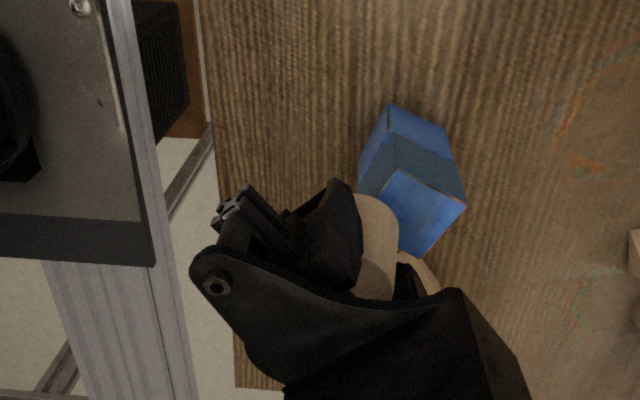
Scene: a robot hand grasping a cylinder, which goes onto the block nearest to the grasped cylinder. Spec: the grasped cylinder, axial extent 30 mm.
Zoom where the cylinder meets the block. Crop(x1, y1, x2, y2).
crop(160, 40, 520, 400)
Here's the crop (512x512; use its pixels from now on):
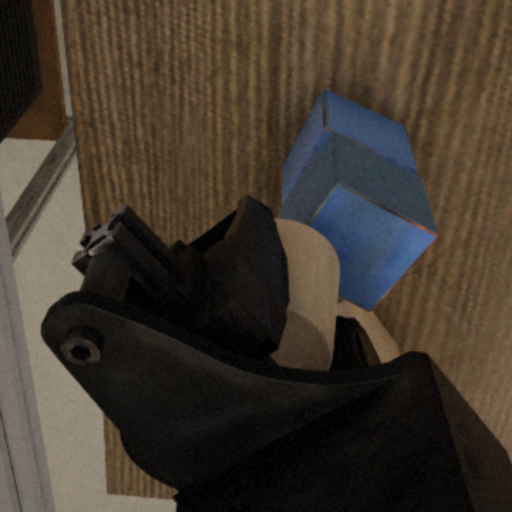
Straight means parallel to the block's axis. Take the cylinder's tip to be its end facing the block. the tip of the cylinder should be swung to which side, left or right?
left
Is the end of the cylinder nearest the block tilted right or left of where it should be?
right
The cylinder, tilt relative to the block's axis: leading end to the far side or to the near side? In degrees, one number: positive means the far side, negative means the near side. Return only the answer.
-4
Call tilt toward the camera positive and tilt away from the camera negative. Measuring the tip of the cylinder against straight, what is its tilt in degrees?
+4°
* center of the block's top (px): [356, 251]
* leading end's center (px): [280, 265]
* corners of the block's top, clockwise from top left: [337, 180], [441, 235], [372, 315], [274, 266]
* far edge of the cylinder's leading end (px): [283, 309]
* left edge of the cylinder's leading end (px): [222, 263]
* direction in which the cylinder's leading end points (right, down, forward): [0.17, -0.58, 0.79]
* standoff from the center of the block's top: 4.8 mm
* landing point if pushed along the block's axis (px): [281, 254]
